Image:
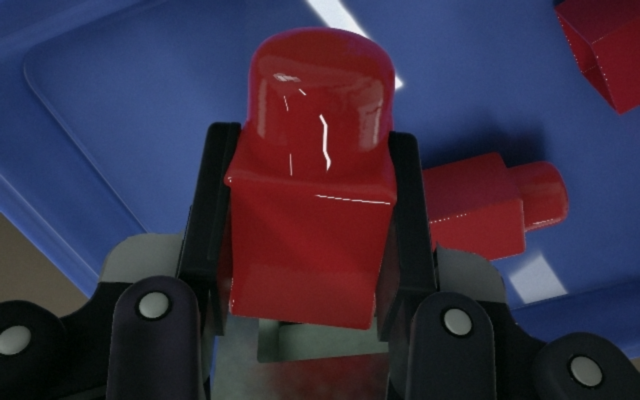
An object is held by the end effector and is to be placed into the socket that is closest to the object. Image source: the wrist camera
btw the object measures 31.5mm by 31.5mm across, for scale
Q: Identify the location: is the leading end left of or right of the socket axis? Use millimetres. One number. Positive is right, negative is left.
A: -3.3
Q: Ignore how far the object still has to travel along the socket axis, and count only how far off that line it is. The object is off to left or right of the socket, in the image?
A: Left
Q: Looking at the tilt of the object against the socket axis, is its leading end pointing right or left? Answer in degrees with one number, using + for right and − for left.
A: -10
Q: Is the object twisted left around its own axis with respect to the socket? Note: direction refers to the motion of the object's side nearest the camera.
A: yes
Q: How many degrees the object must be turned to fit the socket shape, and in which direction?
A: 7° counterclockwise
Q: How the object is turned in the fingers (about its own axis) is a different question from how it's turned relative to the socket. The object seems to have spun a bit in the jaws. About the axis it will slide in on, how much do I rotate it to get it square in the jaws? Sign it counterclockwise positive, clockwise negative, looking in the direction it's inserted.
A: 5°
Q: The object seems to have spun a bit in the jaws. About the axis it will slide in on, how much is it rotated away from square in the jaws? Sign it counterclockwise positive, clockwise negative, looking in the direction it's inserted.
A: -5°
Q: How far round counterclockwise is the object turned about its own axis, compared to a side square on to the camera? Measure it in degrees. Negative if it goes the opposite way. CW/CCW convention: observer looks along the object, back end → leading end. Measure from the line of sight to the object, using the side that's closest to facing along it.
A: -2
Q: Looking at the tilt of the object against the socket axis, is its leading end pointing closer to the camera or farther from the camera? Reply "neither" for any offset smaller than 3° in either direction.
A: neither
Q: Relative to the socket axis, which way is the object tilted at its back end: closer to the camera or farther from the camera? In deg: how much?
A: 0°
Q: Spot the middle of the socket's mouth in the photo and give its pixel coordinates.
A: (325, 300)
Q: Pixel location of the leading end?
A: (307, 271)
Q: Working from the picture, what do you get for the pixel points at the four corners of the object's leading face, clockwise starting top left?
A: (253, 222), (372, 234), (371, 331), (228, 315)
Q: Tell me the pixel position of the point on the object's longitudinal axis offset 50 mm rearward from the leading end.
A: (322, 82)
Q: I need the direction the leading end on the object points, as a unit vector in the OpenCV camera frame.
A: [-0.07, 0.78, 0.63]
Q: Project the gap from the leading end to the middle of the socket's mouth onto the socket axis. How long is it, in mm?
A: 11.4 mm
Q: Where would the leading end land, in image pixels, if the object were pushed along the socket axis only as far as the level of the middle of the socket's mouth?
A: (312, 301)
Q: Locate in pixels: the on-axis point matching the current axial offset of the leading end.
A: (320, 270)
